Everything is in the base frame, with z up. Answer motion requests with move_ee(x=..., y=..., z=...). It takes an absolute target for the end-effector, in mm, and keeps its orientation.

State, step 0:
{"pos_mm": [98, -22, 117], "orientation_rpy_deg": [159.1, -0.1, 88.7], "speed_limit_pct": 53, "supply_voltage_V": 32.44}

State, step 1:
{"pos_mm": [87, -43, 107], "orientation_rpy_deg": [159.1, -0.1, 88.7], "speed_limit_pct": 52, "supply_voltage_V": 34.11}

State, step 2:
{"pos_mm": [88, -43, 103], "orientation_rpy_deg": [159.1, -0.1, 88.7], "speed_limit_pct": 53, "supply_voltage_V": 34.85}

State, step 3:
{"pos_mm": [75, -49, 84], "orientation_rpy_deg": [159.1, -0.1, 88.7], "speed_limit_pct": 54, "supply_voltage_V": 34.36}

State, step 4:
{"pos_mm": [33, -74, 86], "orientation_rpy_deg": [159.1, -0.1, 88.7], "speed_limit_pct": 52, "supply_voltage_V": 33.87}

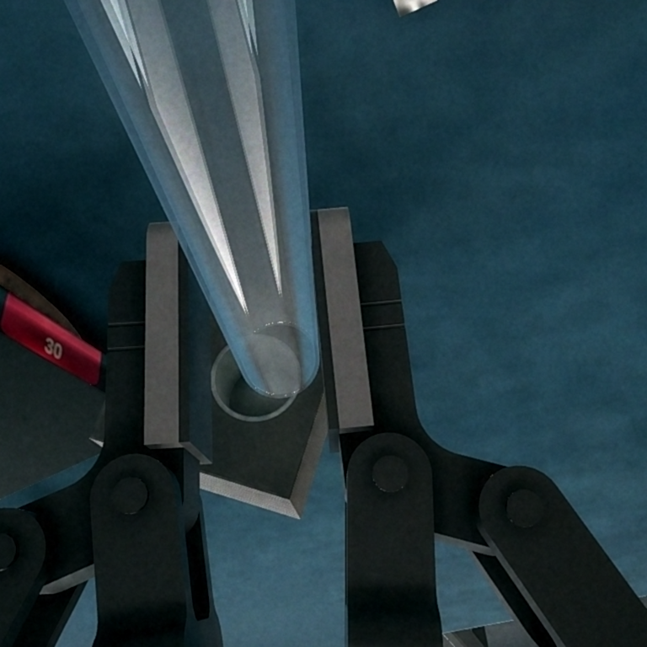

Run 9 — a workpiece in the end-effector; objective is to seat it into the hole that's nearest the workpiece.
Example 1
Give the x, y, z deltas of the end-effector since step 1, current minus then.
[-54, -31, -21]
